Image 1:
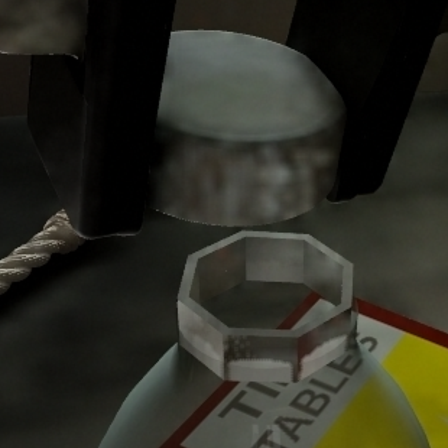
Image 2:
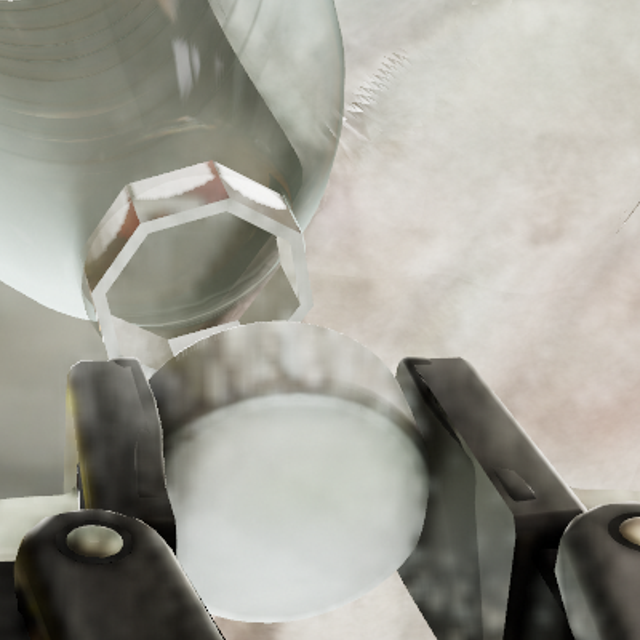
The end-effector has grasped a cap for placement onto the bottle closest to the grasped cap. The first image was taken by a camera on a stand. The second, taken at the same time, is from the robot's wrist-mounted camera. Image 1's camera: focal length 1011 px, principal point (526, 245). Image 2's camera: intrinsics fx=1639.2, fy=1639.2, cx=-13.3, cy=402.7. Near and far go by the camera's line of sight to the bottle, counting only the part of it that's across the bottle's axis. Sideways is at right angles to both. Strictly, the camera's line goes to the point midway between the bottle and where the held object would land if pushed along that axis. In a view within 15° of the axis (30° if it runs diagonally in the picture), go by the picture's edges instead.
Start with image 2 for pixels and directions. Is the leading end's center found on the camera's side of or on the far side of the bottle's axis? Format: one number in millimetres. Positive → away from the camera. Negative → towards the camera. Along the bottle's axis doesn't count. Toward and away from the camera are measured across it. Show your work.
Image 2: leading end at (263, 443), bottle at (203, 299)
Image 1: leading end at (223, 159), bottle at (269, 280)
Let g be the gap along the axis, d the offset away from image 2's camera, and s the offset to the right in image 2
s ≈ 0.3 mm
In image 2 it looks 16.0 mm out along the axis: 0.58 g + 0.81 d = 16.0
In image 1 it looks -6.2 mm across the axis (right is positive): -0.74 d - 0.67 s = -6.2
Solving: g = 16.3 mm, d = 8.1 mm
So: 8.1

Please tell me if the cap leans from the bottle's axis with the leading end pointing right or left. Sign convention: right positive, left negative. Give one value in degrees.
3

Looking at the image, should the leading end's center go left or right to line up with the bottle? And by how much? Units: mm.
Left, 0.3 mm

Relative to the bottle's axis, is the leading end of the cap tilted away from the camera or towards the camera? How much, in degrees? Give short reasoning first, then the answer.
If it were straight, the cap would be seen about 41° from end-on
It's seen about 36° from end-on
Its back end leans 41 - 36 = 5° towards the camera, so its leading end points away from the camera
So: Away, 5°

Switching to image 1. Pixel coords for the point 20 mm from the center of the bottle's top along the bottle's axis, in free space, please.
(271, 157)

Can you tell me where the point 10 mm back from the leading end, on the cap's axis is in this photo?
(229, 94)

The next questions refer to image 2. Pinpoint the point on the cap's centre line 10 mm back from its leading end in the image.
(280, 502)

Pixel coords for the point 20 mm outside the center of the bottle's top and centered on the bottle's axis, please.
(247, 411)

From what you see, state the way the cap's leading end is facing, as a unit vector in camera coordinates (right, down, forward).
[-0.03, -0.55, 0.84]

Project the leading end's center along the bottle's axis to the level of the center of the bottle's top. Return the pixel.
(227, 353)

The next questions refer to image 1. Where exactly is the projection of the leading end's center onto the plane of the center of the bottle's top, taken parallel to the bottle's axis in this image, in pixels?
(224, 257)

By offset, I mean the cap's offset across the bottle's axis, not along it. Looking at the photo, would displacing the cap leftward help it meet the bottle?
No

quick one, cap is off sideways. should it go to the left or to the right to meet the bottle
to the right
